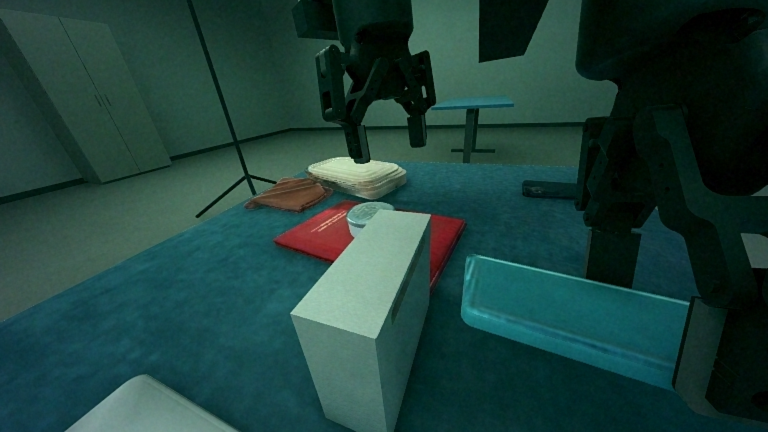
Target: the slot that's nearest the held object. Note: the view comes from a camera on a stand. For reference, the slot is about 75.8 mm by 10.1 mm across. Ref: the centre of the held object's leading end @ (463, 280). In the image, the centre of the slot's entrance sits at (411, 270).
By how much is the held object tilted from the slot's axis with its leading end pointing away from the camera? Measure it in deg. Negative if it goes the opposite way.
-4
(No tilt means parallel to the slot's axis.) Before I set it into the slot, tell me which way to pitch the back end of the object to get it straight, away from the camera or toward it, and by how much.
Toward the camera by 4°
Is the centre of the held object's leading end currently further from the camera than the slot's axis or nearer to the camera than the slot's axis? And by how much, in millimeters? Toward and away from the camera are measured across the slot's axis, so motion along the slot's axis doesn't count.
Can't tell exactly from this view: somewhere between 8 mm nearer and 4 mm further. I'd look again from closer, or from another side.
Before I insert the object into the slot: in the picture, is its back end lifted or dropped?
Dropped
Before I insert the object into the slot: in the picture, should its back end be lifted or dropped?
Lifted
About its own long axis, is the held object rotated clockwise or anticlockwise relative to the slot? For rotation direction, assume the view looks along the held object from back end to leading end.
Clockwise
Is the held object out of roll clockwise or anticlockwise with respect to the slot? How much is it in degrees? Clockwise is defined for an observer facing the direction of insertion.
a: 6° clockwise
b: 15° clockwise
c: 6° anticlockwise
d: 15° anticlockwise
b
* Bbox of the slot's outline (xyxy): [391, 234, 425, 324]
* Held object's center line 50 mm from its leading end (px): (563, 304)
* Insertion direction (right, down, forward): [-0.93, -0.10, 0.34]
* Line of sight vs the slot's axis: 78°
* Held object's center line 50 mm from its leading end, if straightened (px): (567, 300)
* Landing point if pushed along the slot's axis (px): (411, 271)
